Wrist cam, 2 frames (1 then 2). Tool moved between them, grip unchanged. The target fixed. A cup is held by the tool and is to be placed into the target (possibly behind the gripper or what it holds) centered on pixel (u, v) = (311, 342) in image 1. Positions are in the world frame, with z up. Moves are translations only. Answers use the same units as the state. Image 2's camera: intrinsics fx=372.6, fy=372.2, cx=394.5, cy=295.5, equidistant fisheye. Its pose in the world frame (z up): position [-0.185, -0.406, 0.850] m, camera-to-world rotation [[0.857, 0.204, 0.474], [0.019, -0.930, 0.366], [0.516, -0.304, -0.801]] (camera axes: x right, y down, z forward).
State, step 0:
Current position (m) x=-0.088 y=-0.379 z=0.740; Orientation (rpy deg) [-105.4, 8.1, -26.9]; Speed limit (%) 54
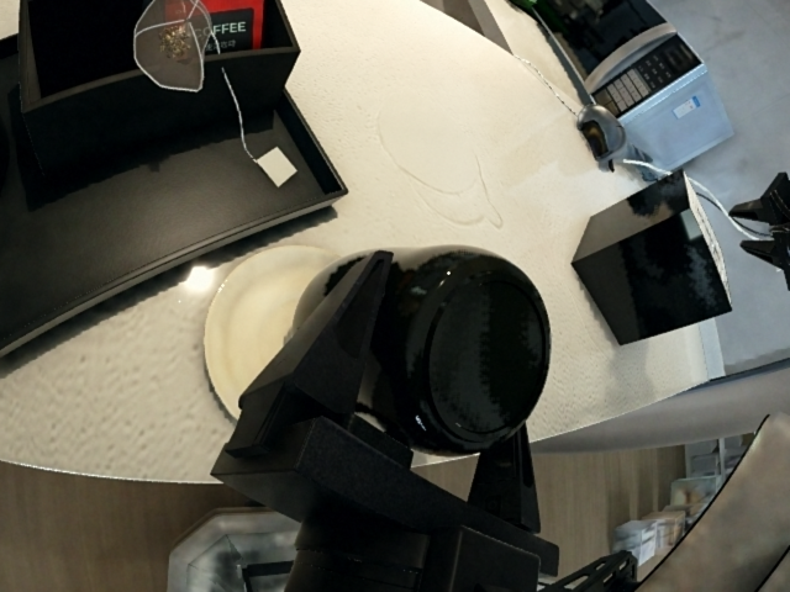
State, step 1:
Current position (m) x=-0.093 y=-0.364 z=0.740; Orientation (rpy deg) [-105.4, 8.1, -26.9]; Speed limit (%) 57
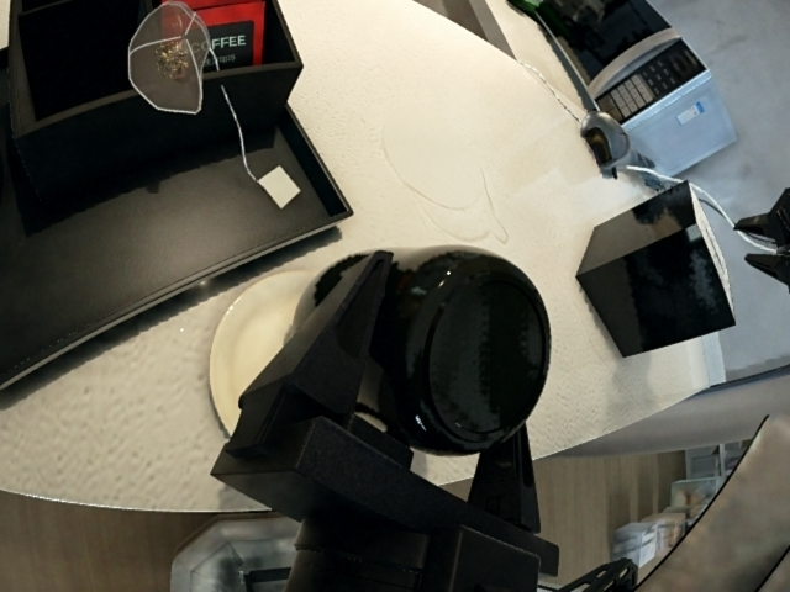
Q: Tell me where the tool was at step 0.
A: x=-0.088 y=-0.379 z=0.740
